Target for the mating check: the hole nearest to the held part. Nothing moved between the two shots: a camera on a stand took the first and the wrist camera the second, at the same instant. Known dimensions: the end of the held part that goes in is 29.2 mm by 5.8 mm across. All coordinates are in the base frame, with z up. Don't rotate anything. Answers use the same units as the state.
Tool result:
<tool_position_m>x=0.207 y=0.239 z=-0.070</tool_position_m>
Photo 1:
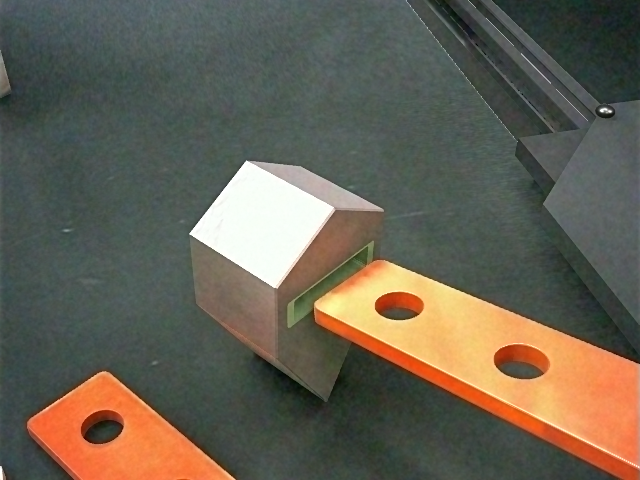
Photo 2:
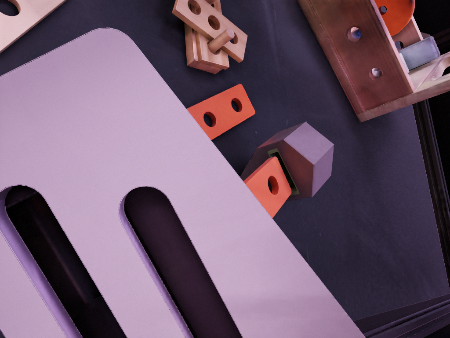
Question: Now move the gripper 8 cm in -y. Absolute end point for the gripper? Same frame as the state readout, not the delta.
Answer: x=0.207 y=0.159 z=-0.070
